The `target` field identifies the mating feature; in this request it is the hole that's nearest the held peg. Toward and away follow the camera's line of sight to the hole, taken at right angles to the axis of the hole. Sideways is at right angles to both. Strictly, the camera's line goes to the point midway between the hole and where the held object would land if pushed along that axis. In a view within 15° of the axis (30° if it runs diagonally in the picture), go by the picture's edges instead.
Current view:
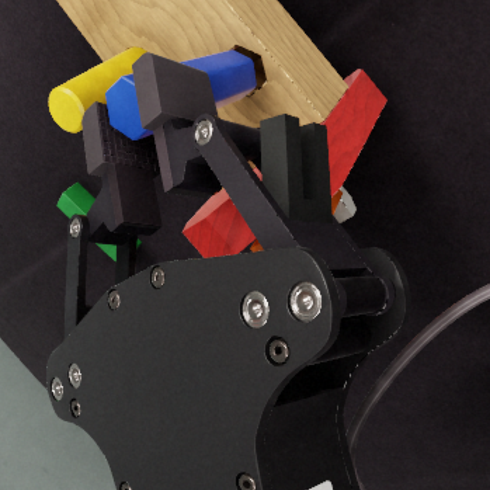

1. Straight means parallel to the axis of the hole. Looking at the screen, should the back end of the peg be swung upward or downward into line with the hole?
downward
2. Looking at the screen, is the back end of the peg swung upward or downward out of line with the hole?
upward
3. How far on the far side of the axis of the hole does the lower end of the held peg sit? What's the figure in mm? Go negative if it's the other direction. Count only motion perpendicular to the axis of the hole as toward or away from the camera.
1
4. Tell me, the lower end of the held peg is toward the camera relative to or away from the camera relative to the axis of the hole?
away
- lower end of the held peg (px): (236, 74)
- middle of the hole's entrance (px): (242, 70)
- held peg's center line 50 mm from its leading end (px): (136, 105)
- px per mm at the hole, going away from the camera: 2.6
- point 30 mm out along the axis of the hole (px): (198, 106)
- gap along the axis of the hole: 2 mm
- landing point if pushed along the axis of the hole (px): (239, 72)
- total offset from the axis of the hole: 2 mm
